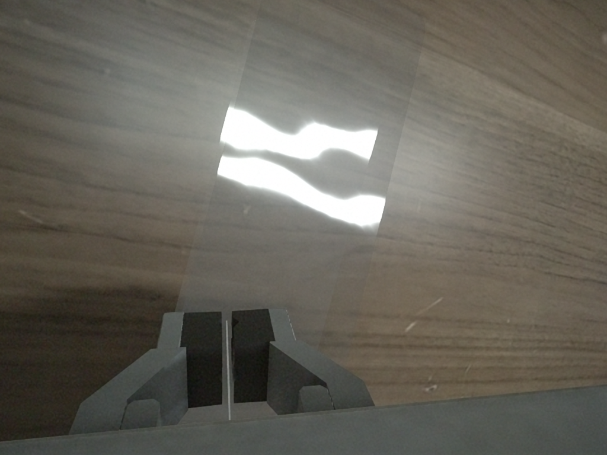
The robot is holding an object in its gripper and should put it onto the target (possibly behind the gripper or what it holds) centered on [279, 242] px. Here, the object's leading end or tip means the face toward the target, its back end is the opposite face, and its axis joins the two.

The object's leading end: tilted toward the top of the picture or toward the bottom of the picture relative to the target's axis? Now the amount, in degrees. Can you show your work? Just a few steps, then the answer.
Leading end at [305, 197]
30 mm back along its center line: [349, 195]
If it were straight, that would be at [349, 204]
The difference has a component of 8.2 px toward the top of the picture
At about 3.76 px/mm, that's 8.2 / 3.76 = 2.2 mm
Its back end leans asin(2.2 / 30) = 4° that way, so its leading end points toward the bottom of the picture
Answer: 4° down
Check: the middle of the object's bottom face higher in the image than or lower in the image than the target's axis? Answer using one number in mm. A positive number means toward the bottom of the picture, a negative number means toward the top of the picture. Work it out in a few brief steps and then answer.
Leading end at [305, 197], target at [279, 242]
Gap along the axis ≈ 21.1 mm
Pushed straight on, it lands at [283, 193]
Its miss has a component of 47.3 px toward the top of the picture
Scale that way ≈ 2.64 px/mm
Offset = 47.3 / 2.64 = 17.9 mm
Answer: -17.9
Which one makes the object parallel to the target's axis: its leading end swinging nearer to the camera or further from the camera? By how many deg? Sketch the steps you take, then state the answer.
Leading end at [305, 197]
30 mm back along its center line: [349, 195]
If it were straight, that would be at [349, 204]
The difference has a component of 2.1 px nearer to the camera
At about 3.31 px/mm, that's 2.1 / 3.31 = 0.6 mm
Its back end leans asin(0.6 / 30) = 1° that way, so its leading end points further from the camera
Answer: 1° nearer
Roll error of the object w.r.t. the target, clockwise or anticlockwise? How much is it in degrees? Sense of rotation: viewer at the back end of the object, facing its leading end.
1° clockwise
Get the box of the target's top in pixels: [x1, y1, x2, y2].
[143, 9, 398, 435]
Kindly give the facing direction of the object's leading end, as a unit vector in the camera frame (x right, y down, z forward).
[-0.39, -0.05, 0.92]
